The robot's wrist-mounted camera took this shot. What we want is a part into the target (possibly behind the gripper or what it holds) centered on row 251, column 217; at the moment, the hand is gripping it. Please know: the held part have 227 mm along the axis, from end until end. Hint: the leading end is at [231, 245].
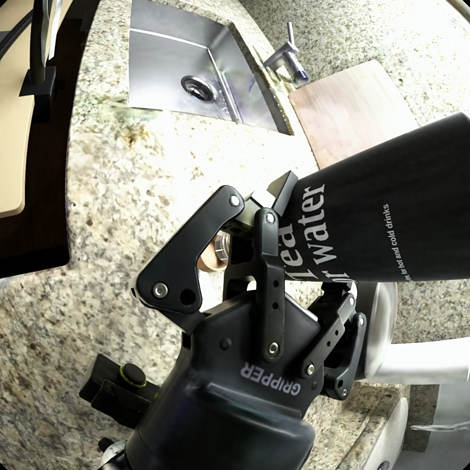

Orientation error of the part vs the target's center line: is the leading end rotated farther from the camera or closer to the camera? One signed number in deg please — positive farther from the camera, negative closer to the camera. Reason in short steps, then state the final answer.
Leading end at [231, 245]
50 mm back along its center line: [257, 241]
If it were straight, that would be at [263, 234]
The difference has a component of 7.0 px closer to the camera
At about 0.78 px/mm, that's 7.0 / 0.78 = 9.0 mm
Its back end leans asin(9.0 / 50) = 10° that way, so its leading end points farther from the camera
Final answer: +10
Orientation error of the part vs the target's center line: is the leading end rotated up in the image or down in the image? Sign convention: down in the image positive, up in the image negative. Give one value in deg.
-4
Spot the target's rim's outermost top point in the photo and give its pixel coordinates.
[211, 234]
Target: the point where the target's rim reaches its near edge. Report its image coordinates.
[202, 256]
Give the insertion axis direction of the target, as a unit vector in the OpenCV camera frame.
[-0.59, 0.24, 0.77]
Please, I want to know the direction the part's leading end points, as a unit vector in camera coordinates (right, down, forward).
[-0.47, 0.13, 0.87]
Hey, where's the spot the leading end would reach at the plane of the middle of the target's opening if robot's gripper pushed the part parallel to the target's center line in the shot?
[217, 250]
